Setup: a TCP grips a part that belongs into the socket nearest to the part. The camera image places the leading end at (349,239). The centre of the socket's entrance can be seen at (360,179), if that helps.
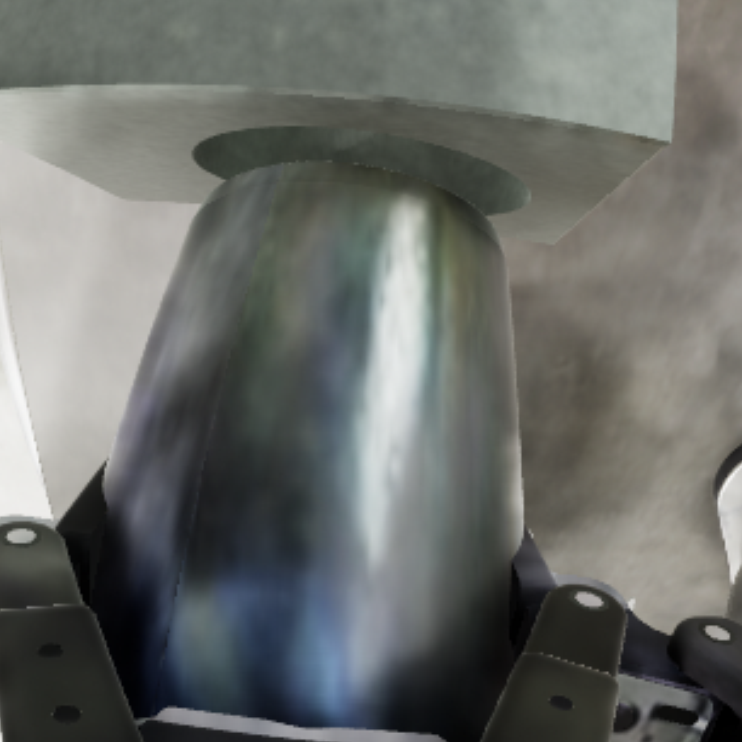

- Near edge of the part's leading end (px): (360,160)
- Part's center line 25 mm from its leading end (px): (333,360)
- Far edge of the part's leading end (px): (342,293)
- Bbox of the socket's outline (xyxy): [192, 126, 530, 216]
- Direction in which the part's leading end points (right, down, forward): [0.11, -0.98, 0.16]
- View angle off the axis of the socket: 77 deg
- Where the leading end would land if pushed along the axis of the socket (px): (360,160)
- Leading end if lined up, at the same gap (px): (351,250)

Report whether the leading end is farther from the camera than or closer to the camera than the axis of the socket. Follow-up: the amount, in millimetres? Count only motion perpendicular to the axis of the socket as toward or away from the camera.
Unclear from this view: probably between 18.0 mm closer and 7.0 mm closer. A closer look or another angle would help.

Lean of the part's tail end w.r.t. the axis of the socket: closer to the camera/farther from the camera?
Closer

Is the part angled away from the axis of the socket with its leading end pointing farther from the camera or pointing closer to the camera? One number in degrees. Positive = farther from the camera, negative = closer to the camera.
17
